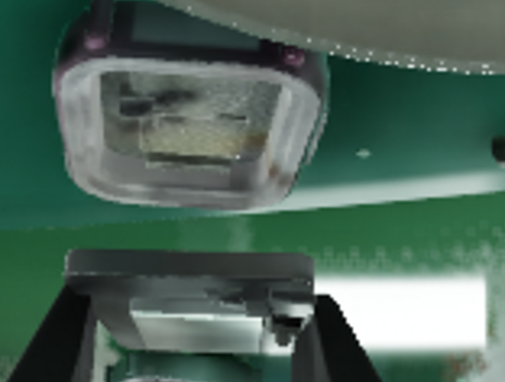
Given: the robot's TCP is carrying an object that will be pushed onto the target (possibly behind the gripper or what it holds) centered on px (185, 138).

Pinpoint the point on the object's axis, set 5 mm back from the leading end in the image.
[201, 333]
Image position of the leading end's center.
[203, 297]
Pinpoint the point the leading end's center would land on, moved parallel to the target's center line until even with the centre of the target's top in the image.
[210, 146]
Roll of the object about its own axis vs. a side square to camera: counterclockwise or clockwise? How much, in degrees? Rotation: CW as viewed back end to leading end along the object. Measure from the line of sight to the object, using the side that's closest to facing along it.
7° counterclockwise
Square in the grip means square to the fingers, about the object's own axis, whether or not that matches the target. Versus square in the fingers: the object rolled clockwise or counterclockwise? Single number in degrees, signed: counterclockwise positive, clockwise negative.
10
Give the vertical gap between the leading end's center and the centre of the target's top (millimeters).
22.4
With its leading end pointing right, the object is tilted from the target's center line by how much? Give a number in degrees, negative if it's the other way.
1
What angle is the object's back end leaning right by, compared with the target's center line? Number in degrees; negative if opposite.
-1
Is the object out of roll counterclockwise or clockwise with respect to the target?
counterclockwise
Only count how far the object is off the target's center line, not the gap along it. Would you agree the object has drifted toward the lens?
No
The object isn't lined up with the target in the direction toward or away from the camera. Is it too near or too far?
Too far
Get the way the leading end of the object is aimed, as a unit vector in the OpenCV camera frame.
[0.05, -0.88, 0.48]
